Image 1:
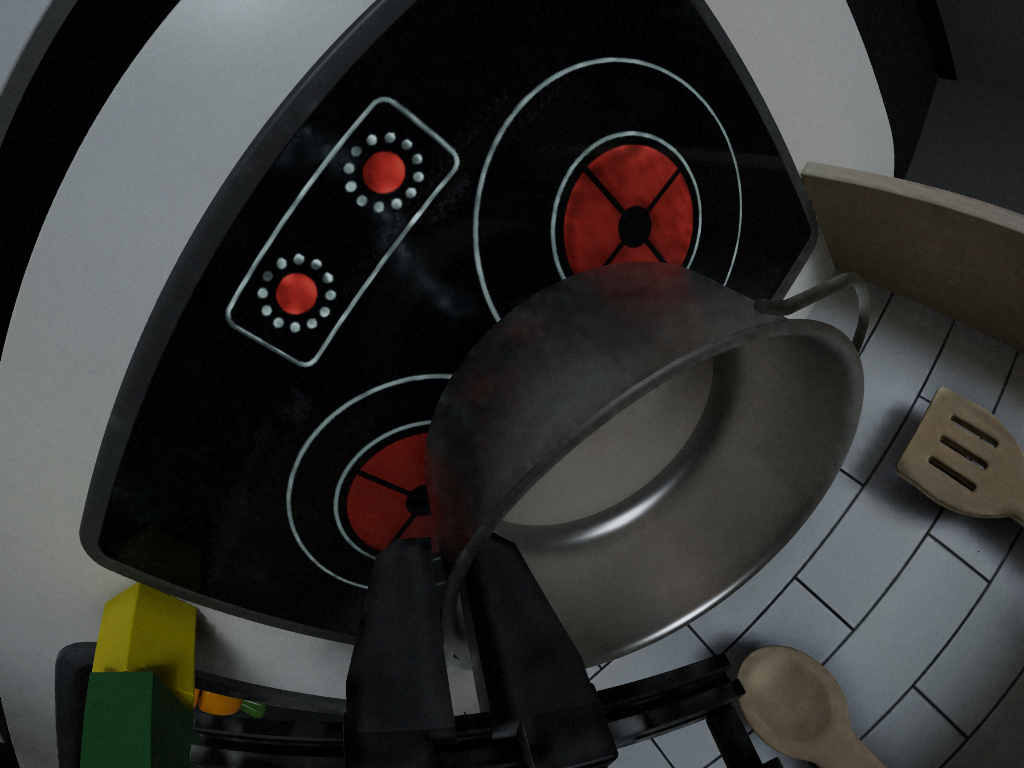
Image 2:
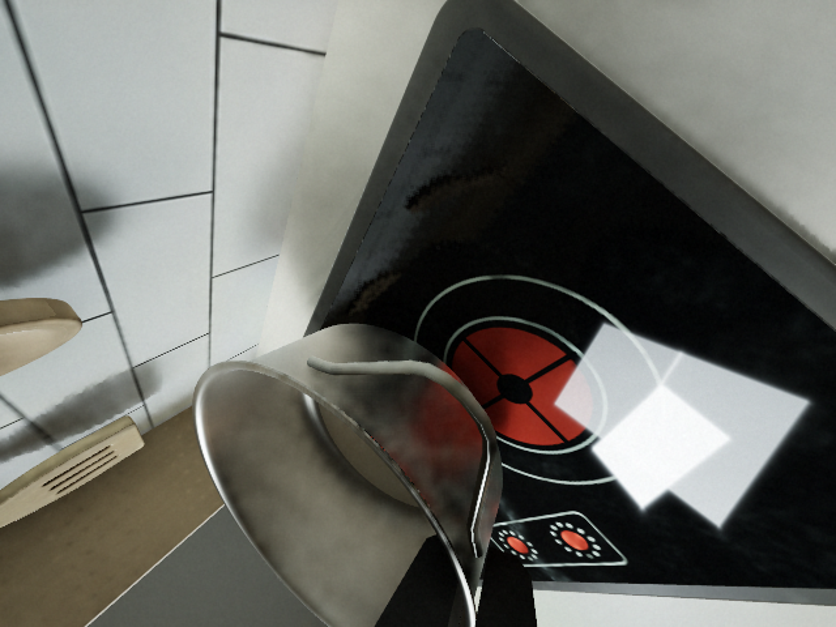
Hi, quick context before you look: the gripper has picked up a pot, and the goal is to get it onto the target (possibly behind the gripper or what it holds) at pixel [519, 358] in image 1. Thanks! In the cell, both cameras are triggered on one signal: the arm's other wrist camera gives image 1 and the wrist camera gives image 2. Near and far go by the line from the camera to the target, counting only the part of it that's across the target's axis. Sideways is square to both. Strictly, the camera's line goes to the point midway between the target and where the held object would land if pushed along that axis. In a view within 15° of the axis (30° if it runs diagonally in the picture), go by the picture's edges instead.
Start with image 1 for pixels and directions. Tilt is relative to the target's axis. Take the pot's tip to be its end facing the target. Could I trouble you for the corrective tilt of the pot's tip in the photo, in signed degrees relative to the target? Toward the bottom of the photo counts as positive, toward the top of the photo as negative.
+8°
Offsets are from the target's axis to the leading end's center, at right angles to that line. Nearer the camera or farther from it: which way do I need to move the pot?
Nearer the camera.
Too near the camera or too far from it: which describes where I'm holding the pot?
Too far from it.
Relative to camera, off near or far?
Far
